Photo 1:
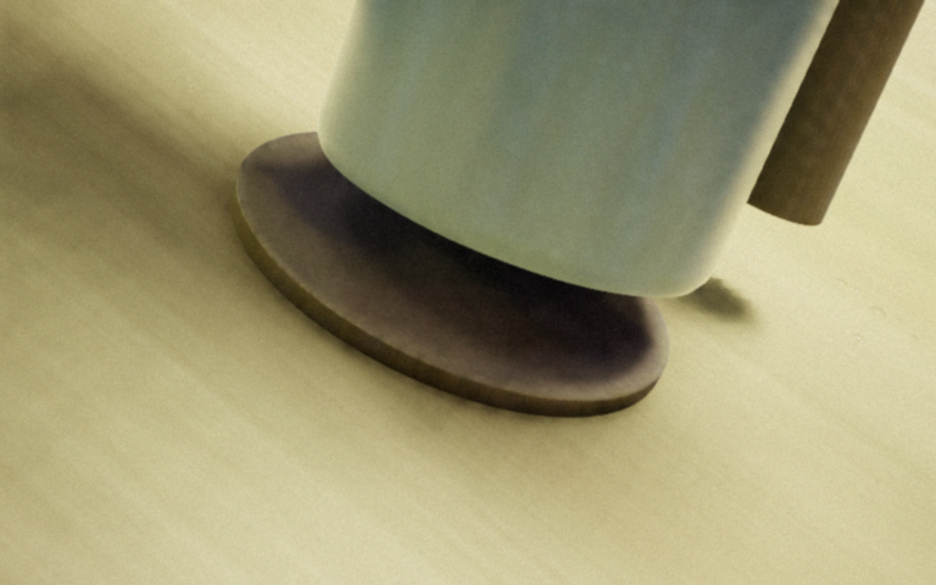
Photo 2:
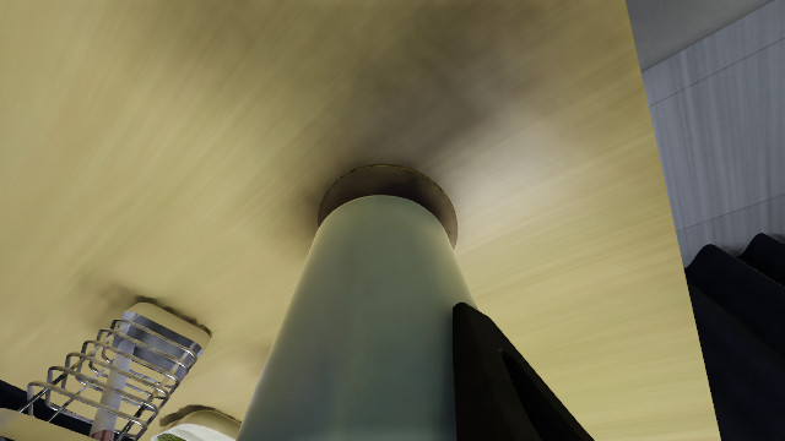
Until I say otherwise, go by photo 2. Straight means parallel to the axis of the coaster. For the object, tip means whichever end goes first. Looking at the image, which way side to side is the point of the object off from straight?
Left

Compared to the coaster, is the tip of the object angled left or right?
Left.

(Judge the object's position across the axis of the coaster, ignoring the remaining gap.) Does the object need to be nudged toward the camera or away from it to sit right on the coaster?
Toward it

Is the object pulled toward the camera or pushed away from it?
pushed

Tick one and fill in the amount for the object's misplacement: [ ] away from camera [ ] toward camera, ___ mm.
Away from camera, 5.3 mm
